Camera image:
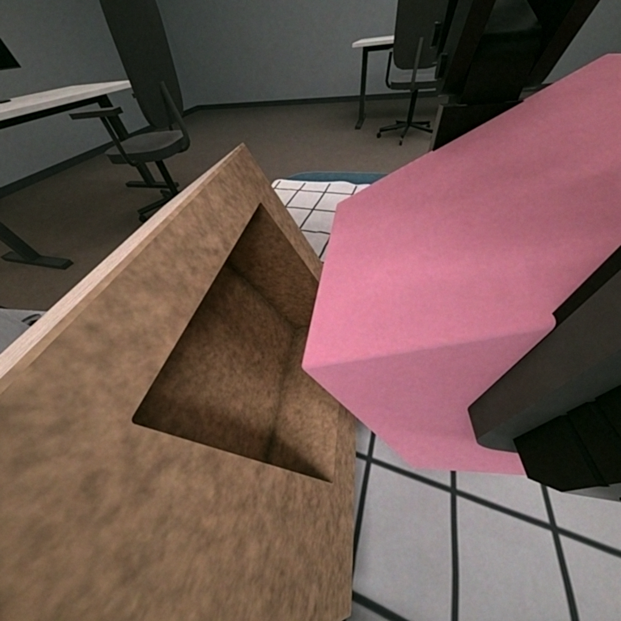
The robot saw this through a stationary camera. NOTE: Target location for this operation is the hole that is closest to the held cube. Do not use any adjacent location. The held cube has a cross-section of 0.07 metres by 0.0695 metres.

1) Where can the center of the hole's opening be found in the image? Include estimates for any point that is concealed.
[296, 342]

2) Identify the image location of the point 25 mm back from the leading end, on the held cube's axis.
[450, 311]

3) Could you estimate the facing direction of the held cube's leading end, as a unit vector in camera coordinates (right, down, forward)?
[-0.83, 0.26, 0.49]

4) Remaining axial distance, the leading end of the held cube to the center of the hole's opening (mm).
22 mm

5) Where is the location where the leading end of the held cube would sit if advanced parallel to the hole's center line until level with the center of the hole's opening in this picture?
[320, 339]

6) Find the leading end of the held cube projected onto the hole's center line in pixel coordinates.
[356, 331]

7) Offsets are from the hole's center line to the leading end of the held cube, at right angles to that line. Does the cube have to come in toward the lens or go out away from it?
in

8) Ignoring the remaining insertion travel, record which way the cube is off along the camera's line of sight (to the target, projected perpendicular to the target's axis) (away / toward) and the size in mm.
Away, 17 mm

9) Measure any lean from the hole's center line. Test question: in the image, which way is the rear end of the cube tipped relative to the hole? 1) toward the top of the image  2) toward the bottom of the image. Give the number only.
1

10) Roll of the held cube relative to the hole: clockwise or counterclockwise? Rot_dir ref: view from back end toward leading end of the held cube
clockwise

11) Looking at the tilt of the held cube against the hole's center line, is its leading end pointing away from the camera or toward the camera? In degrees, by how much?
1° away

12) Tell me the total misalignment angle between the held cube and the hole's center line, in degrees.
3
